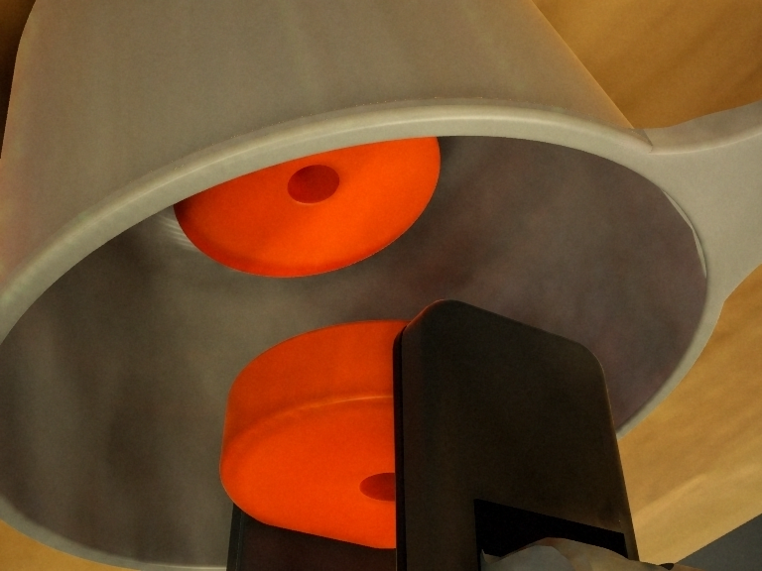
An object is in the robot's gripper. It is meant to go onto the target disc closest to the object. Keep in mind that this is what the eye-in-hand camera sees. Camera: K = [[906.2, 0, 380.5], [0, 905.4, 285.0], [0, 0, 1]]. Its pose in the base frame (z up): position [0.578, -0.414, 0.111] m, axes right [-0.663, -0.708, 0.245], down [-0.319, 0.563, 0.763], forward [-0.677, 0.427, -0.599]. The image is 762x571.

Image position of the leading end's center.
x=388, y=407

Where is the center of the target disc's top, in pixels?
x=311, y=191

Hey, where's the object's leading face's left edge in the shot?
x=233, y=419

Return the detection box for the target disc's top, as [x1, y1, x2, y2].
[171, 81, 440, 279]

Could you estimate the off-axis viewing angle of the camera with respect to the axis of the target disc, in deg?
46

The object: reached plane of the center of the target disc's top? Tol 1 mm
No

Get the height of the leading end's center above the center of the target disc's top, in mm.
34.3

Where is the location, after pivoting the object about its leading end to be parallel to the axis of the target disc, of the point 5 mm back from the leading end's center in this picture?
x=399, y=444

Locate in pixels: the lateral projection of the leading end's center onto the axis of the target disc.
x=370, y=400

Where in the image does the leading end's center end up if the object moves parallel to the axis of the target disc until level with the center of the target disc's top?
x=327, y=201

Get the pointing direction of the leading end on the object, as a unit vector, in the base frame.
[-0.16, -0.18, -0.97]

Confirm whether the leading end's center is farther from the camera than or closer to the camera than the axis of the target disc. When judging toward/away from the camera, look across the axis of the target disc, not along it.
Farther

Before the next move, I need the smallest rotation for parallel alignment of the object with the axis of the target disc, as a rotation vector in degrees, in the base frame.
[10, -9, 0]

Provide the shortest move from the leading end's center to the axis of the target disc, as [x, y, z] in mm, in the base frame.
[3.3, -0.2, 0.0]

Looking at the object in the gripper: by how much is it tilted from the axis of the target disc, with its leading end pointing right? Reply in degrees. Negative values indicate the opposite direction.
+14
